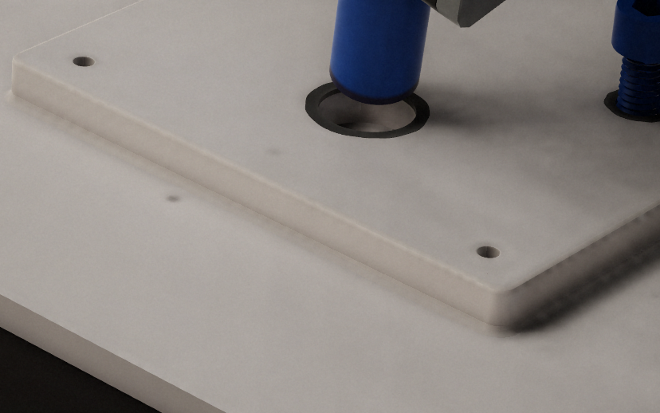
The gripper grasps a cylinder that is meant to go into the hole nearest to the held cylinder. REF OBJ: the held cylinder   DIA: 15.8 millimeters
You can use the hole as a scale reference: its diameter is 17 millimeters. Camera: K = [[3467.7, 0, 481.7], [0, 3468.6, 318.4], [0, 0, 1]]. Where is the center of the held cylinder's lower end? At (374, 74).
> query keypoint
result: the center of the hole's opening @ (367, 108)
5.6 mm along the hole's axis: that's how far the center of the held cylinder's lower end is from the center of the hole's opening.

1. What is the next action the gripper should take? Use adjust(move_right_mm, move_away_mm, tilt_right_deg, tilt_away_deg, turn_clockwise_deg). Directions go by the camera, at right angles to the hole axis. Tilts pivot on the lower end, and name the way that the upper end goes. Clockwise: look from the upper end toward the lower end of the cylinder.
adjust(-0.7, -2.2, -2, 17, 0)
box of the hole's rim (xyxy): [317, 86, 416, 132]
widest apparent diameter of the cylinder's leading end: 91 px
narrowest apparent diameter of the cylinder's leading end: 63 px
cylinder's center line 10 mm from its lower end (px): (380, 33)
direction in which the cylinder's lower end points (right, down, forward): [-0.12, 0.66, 0.74]
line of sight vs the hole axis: 62°
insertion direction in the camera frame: [-0.09, 0.85, 0.51]
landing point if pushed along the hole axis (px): (371, 103)
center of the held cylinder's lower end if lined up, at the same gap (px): (369, 80)
